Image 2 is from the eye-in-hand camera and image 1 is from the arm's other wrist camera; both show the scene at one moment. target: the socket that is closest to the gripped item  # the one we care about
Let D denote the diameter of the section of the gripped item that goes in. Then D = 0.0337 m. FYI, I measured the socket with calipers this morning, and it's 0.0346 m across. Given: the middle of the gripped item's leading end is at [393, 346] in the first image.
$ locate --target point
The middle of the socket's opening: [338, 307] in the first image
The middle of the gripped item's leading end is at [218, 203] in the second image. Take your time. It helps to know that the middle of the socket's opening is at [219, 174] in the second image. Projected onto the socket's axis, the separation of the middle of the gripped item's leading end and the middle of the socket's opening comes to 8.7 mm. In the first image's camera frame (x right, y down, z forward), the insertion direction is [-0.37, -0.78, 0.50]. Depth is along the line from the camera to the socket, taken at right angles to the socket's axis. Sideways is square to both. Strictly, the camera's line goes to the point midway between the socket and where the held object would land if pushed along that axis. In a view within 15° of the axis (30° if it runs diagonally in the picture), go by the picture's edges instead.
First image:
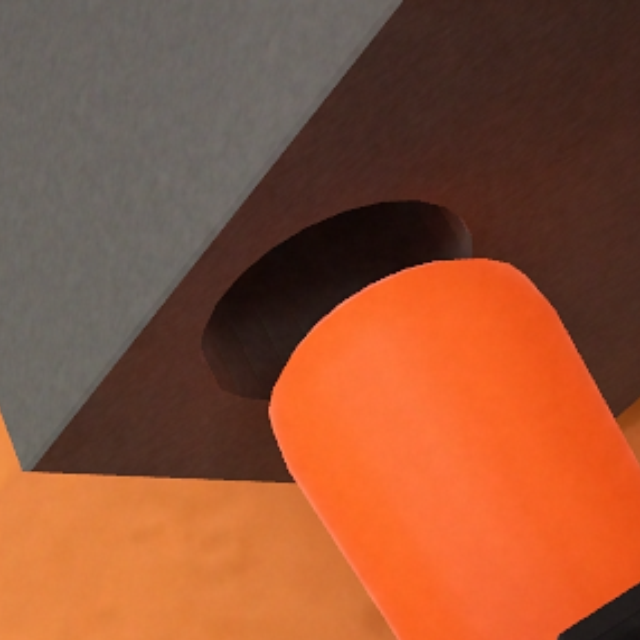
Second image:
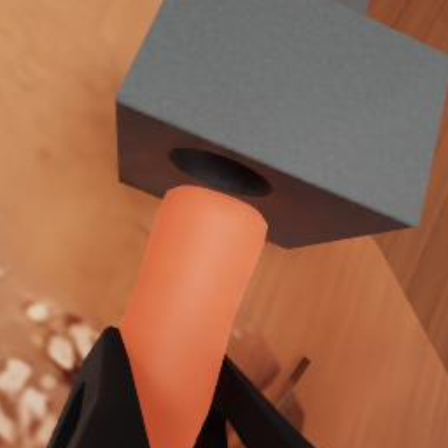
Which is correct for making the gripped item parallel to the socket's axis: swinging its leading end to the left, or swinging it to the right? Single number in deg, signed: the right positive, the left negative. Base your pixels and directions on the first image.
1.2
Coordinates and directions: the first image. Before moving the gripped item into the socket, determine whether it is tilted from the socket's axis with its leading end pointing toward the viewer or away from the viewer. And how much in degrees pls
0.6° away
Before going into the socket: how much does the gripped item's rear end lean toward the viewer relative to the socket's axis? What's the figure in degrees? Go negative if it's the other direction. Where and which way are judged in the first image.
0.6
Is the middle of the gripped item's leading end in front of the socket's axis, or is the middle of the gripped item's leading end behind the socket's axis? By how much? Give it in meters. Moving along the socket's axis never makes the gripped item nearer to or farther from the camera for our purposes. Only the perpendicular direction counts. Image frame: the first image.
0.0007 m in front
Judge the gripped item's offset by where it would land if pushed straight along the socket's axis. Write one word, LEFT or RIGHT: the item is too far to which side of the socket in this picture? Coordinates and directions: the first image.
RIGHT
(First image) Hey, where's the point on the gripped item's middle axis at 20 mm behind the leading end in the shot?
[477, 488]
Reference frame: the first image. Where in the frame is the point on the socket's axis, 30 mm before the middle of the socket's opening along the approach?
[453, 518]
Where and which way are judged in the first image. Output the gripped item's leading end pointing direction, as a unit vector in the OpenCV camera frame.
[-0.38, -0.77, 0.52]
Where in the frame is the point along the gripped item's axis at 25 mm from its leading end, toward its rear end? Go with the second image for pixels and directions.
[191, 282]
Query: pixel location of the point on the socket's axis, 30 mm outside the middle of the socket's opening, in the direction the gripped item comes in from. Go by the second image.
[184, 265]
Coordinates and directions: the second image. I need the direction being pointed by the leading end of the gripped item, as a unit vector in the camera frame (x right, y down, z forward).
[0.32, -0.90, 0.31]
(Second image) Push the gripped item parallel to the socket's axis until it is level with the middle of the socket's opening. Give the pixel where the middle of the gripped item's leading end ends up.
[228, 178]
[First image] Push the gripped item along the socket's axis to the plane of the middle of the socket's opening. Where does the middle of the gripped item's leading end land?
[361, 290]
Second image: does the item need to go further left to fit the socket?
yes
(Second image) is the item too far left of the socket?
no
